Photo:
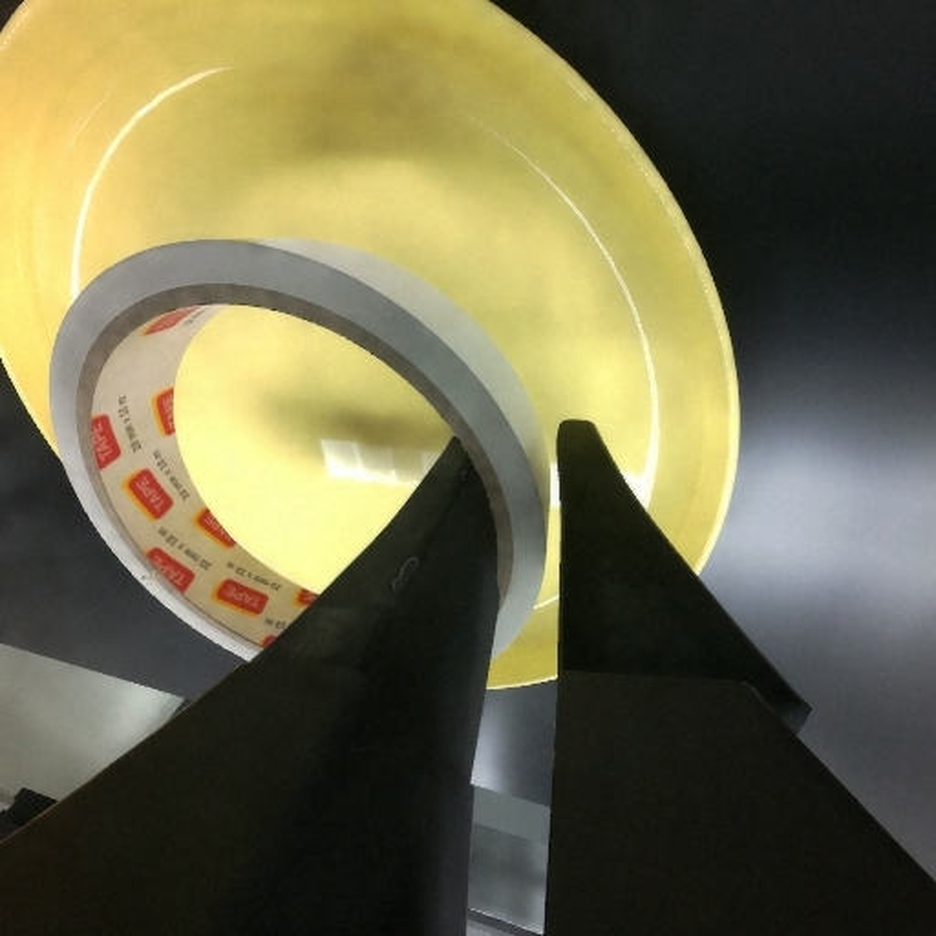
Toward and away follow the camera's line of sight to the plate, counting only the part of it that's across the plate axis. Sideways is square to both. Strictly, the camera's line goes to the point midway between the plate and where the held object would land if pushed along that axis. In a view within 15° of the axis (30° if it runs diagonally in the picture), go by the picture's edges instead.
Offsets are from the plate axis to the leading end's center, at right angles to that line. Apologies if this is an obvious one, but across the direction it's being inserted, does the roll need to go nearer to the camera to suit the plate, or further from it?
further

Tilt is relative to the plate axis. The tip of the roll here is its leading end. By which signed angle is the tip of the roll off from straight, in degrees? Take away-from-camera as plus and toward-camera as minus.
+6°

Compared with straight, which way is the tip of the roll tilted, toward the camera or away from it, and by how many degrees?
Away from the camera, 6°

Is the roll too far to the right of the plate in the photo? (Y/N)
Y

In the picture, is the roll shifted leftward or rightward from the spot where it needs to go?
It's shifted rightward.
